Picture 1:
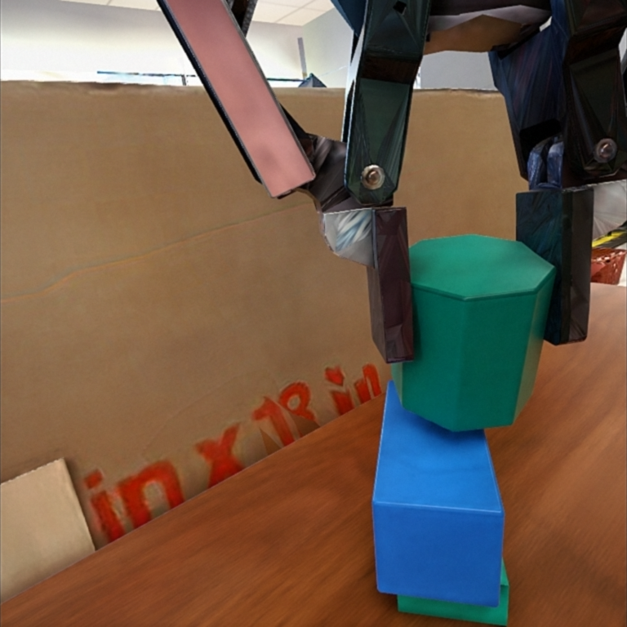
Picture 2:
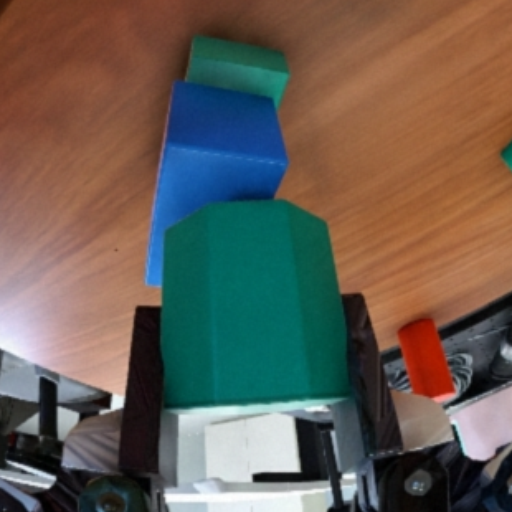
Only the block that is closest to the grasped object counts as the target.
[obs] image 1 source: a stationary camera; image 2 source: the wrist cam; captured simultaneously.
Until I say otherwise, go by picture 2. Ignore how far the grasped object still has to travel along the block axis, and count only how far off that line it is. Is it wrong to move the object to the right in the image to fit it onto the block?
Yes
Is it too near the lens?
Yes
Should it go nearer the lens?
No
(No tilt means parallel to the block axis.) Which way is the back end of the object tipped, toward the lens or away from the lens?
Away from the lens
